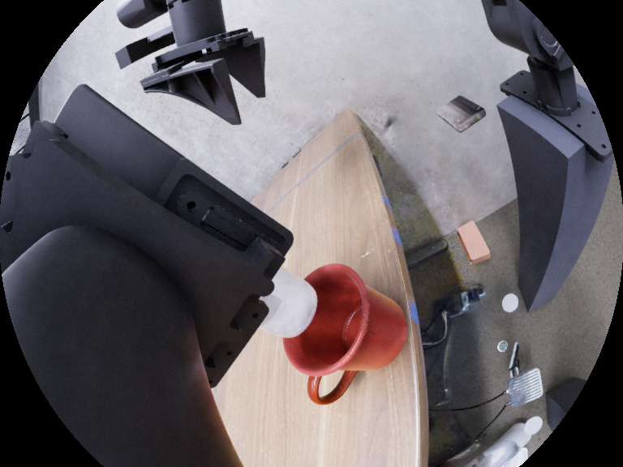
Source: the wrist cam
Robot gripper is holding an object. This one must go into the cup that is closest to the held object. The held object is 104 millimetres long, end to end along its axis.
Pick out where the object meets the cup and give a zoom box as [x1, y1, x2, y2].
[230, 230, 430, 430]
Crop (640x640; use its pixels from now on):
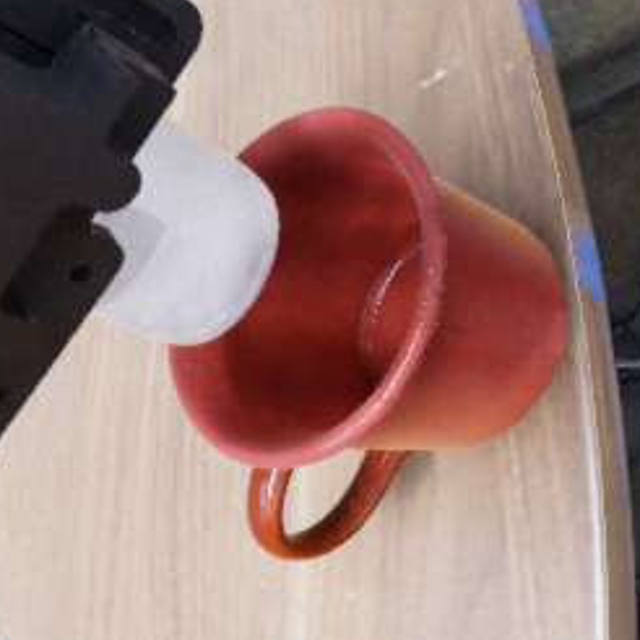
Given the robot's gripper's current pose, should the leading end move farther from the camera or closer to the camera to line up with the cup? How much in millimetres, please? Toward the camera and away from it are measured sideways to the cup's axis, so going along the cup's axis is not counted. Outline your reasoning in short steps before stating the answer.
Leading end at [227, 266], cup at [277, 278]
Gap along the axis ≈ 7.0 mm
Pushed straight in, it lands at [247, 273]
Its miss has a component of 29.6 px farther from the camera
Scale that way ≈ 2.53 px/mm
Offset = 29.6 / 2.53 = 11.7 mm
Final answer: closer, 11.7 mm
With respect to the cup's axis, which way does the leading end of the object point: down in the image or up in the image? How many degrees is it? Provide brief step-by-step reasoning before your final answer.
Leading end at [227, 266]
30 mm back along its center line: [128, 215]
If it were straight, that would be at [127, 230]
The difference has a component of 14.5 px up in the image
At about 4.24 px/mm, that's 14.5 / 4.24 = 3.4 mm
Its back end leans asin(3.4 / 30) = 7° that way, so its leading end points down in the image
Final answer: down, 7°
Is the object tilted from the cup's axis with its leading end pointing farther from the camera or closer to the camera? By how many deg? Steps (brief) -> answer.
If it were straight, the object would be seen about 53° from end-on
It's seen about 59° from end-on
Its back end leans 59 - 53 = 6° farther from the camera, so its leading end points closer to the camera
Final answer: closer, 6°
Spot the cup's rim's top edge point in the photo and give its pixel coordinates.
[329, 116]
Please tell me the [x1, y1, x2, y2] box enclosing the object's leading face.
[178, 193, 283, 342]
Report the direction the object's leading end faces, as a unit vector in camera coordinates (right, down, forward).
[0.75, 0.55, 0.37]
